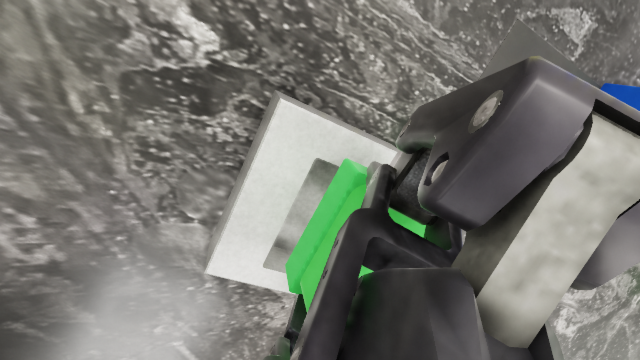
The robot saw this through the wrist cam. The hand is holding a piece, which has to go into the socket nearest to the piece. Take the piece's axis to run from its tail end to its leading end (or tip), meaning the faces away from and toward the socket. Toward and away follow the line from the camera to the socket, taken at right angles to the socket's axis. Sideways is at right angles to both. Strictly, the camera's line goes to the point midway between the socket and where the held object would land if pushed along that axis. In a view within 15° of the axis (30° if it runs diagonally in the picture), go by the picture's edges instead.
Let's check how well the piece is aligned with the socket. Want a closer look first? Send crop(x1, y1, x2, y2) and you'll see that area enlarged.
crop(240, 50, 520, 330)
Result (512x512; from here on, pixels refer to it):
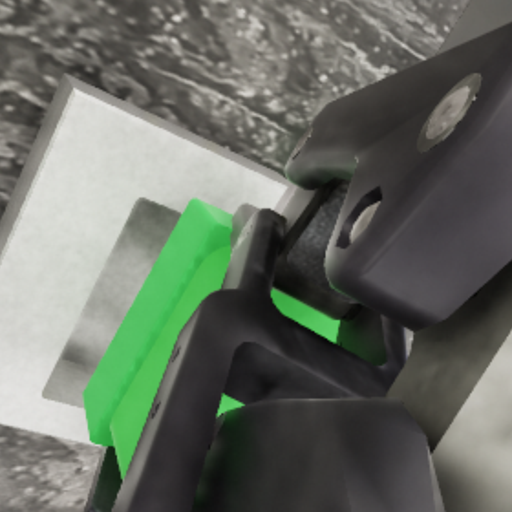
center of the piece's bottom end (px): [183, 320]
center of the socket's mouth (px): [140, 319]
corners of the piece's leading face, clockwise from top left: [191, 195], [290, 241], [177, 424], [80, 396]
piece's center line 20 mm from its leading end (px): [206, 363]
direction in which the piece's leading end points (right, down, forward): [-0.21, -0.39, 0.90]
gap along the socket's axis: 0.7 cm
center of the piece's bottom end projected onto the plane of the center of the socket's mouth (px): [176, 306]

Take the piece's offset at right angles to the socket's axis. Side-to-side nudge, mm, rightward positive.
-11 mm

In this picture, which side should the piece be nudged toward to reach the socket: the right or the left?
It should be nudged toward the left.

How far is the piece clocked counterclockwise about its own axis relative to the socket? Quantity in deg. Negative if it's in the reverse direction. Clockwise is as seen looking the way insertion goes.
-2

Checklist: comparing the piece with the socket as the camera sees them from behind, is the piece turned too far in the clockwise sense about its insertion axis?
Yes
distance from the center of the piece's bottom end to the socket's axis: 1.1 cm
